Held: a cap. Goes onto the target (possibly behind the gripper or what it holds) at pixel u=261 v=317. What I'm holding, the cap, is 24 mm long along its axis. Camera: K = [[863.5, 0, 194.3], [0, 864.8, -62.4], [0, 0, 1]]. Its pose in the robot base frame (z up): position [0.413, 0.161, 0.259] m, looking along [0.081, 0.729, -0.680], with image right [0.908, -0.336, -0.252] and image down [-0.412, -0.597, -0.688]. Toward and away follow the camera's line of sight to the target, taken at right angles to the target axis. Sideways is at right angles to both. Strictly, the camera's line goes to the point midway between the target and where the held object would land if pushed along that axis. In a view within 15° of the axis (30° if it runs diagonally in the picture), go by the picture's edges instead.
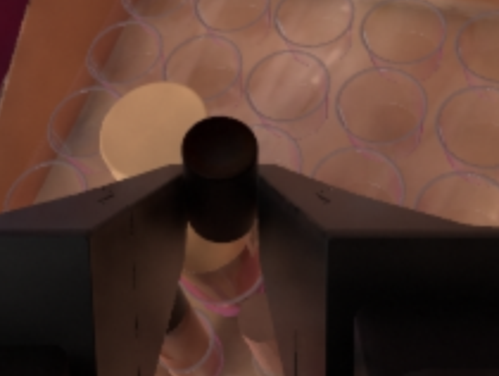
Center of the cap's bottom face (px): (222, 212)
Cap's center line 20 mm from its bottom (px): (219, 155)
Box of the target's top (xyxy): [237, 293, 285, 342]
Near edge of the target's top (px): (272, 339)
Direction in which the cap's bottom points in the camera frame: [0.05, 0.75, 0.66]
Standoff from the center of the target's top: 34.7 mm
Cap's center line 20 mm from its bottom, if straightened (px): (198, 162)
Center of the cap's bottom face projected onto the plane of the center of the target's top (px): (256, 282)
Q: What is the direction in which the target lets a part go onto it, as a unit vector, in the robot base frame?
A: [0.00, 0.00, -1.00]
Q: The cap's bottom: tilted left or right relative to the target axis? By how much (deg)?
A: Left, 12°
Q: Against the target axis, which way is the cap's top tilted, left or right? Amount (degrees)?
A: Right, 12°
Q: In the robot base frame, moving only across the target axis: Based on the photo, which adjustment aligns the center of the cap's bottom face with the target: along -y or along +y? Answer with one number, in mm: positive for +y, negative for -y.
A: -7.9
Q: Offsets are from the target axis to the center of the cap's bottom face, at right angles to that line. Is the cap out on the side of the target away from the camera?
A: Yes
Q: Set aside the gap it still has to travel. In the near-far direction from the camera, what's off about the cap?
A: It's too far from the camera.
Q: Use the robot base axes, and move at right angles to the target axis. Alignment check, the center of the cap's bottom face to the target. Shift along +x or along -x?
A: -x
